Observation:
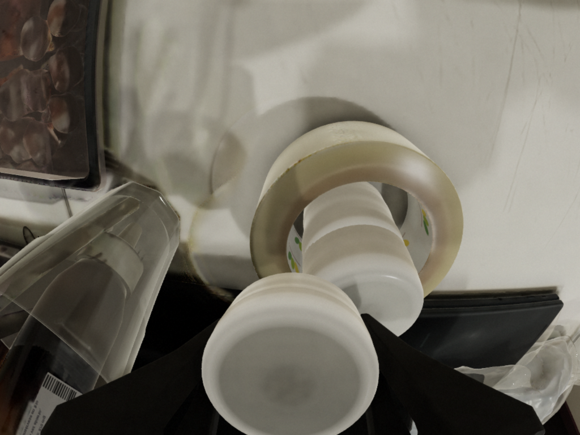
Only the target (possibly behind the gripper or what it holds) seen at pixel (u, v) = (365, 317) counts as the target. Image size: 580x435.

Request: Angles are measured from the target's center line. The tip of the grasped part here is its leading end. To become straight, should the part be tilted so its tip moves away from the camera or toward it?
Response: It should be tilted so its tip moves toward the camera.

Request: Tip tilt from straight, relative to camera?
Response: 27° away from the camera.

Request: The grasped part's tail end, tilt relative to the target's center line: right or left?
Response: Right

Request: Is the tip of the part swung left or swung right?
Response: It's swung left.
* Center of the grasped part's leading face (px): x=292, y=340
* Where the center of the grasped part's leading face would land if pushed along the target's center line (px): x=294, y=315
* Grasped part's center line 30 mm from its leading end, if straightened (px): x=288, y=413
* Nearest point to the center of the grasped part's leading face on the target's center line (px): x=370, y=341

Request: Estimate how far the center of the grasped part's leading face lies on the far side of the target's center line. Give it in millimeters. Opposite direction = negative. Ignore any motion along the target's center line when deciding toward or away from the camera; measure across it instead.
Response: -4.6
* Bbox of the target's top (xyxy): [305, 271, 422, 350]
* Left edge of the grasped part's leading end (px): x=224, y=343
